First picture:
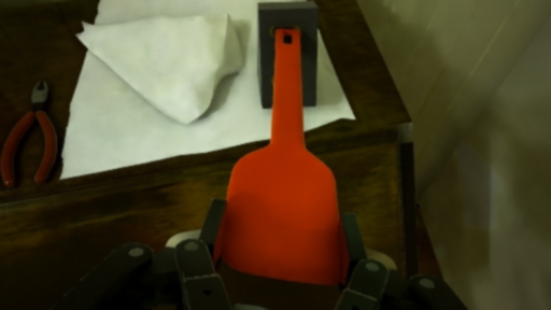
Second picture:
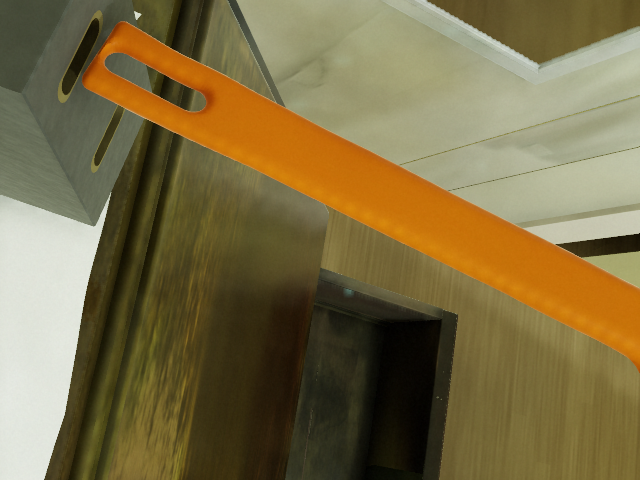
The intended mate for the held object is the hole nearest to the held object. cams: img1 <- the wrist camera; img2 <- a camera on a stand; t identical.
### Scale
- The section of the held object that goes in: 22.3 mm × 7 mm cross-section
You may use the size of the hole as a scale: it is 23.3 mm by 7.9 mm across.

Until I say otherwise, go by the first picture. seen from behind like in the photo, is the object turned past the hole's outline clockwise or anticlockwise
clockwise
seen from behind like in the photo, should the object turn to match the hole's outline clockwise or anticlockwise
anticlockwise
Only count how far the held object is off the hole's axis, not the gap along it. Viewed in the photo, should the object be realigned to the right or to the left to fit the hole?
Left
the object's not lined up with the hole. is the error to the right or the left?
to the right
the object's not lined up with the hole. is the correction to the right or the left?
to the left
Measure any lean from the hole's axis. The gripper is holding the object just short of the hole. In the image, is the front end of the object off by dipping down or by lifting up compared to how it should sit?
up
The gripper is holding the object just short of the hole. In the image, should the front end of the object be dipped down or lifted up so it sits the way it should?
down
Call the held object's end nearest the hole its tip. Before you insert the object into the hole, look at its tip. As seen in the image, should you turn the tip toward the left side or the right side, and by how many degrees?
The left side, 5 degrees
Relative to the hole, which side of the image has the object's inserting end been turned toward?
Right
